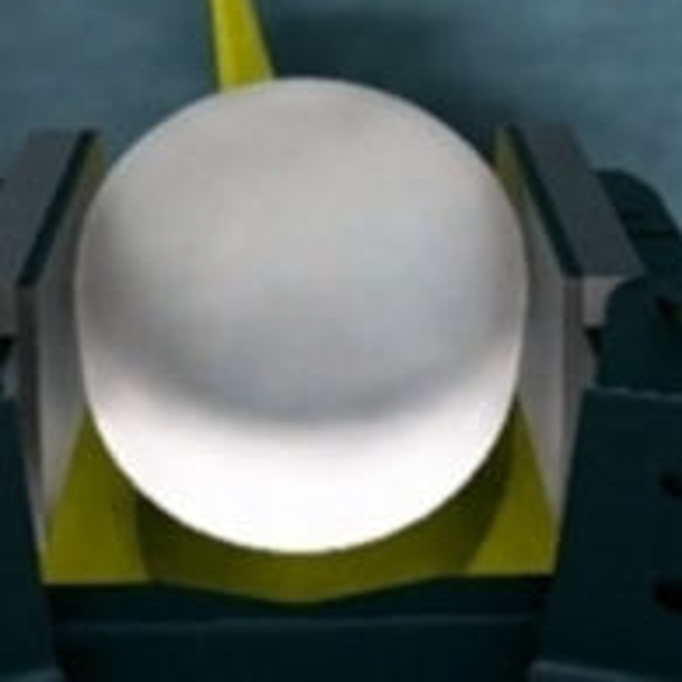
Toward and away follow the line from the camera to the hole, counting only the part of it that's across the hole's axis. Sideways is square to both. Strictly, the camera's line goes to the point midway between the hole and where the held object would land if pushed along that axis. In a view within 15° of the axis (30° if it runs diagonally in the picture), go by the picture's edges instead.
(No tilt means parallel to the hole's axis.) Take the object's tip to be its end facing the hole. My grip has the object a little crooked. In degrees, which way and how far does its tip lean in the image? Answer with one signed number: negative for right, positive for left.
14°

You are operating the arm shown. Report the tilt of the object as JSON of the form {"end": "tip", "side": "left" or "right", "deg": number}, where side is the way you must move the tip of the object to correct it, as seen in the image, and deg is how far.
{"end": "tip", "side": "right", "deg": 14}

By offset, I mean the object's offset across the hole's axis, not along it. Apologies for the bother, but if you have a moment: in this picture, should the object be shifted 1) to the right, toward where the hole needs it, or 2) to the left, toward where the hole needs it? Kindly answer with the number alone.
2

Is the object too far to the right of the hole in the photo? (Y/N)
Y

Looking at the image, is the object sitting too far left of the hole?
No

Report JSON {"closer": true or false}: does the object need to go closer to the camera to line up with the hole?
{"closer": true}

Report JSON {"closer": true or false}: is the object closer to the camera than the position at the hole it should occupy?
{"closer": false}
